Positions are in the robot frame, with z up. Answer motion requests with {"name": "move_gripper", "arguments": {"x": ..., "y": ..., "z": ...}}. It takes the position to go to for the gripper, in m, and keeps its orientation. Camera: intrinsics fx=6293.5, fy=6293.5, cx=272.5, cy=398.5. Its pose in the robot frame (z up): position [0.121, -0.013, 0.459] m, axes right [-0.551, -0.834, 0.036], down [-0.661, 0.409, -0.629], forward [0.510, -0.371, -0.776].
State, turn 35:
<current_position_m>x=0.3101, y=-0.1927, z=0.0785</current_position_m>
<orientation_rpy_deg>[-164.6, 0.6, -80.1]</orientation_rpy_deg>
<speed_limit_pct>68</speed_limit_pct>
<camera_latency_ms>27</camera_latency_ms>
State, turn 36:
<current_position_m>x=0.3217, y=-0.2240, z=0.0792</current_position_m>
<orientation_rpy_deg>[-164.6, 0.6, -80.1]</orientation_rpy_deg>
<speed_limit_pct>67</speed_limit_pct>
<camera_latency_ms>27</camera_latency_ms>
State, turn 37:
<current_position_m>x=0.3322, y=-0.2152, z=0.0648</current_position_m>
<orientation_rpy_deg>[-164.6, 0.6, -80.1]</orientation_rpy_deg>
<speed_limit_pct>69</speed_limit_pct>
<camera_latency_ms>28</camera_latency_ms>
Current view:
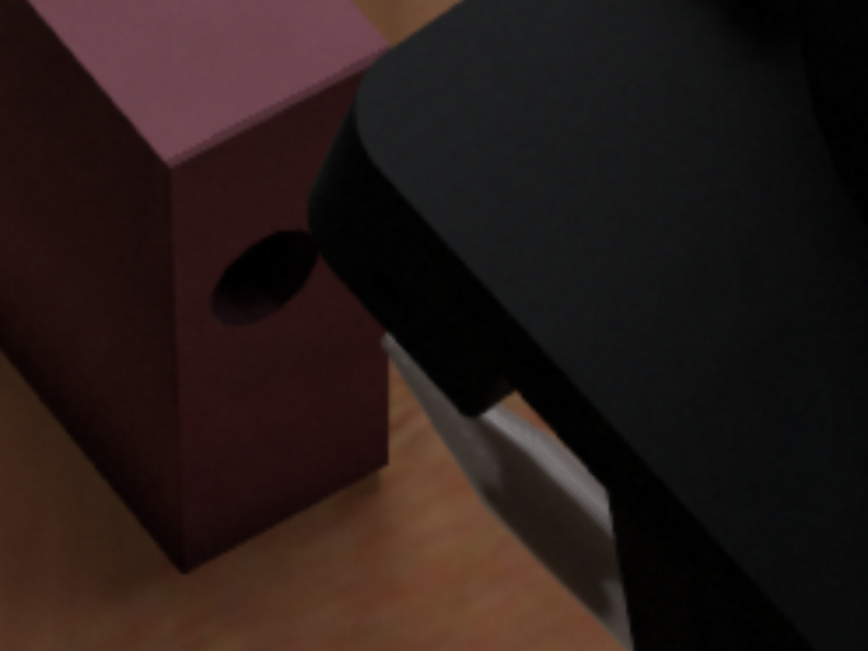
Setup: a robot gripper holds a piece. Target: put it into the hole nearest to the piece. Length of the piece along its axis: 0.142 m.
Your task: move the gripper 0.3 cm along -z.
{"name": "move_gripper", "arguments": {"x": 0.3322, "y": -0.2152, "z": 0.0618}}
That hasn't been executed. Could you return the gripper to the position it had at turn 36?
{"name": "move_gripper", "arguments": {"x": 0.3217, "y": -0.2240, "z": 0.0792}}
